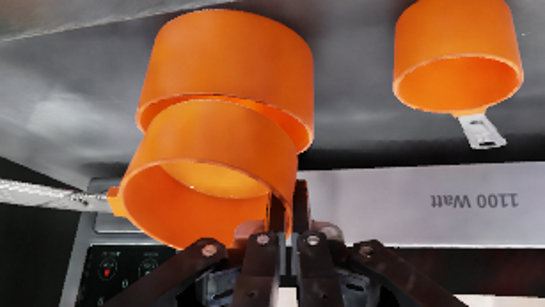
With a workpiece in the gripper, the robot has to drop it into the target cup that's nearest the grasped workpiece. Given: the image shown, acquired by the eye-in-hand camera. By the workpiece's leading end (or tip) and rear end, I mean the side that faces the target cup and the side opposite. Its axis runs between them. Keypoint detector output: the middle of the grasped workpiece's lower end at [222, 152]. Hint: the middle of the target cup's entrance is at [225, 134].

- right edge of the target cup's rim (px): [307, 143]
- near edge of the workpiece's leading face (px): [231, 100]
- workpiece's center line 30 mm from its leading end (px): [208, 206]
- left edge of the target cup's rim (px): [139, 123]
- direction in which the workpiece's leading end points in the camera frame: [0.10, -0.74, 0.67]
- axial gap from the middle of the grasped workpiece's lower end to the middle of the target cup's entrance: 15.6 mm
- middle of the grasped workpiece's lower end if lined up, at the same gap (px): [222, 163]
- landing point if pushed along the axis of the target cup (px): [226, 122]

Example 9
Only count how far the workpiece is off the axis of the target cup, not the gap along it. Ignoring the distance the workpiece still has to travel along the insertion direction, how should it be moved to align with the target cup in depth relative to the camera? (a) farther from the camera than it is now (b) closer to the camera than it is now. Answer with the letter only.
a

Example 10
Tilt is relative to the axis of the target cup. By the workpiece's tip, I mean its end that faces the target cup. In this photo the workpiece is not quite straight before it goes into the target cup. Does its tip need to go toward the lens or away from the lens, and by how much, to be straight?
Toward the lens, 19°

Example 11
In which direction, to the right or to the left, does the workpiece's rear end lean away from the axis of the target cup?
left

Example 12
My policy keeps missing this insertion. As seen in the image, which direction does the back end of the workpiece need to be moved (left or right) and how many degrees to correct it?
Right, 6 degrees

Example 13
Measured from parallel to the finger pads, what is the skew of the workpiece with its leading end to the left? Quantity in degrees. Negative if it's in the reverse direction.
-5
